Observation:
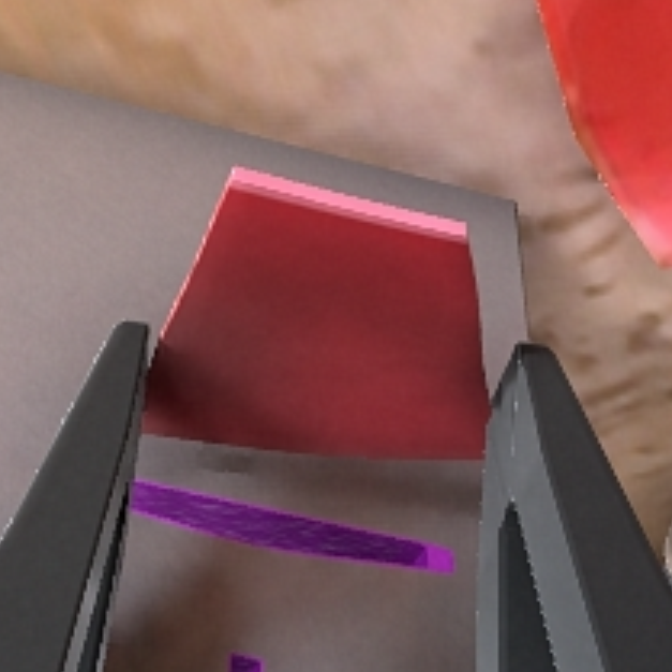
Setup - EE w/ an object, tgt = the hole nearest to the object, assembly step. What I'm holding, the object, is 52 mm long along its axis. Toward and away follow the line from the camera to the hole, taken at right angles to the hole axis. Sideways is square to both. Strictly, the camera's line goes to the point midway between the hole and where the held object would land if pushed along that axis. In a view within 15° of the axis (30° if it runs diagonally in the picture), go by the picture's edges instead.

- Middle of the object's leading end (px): (306, 446)

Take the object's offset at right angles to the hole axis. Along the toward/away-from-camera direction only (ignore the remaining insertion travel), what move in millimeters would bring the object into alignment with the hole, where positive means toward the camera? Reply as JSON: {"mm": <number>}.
{"mm": 5}

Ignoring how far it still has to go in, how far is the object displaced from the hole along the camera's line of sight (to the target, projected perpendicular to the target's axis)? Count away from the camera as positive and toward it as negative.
+5 mm
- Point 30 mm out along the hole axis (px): (341, 388)
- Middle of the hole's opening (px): (253, 525)
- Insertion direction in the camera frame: [-0.24, 0.63, 0.74]

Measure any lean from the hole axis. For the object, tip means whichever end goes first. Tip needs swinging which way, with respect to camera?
Toward the camera.

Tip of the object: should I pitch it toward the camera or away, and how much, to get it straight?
Toward, 15°
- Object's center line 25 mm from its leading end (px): (318, 342)
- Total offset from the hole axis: 5 mm
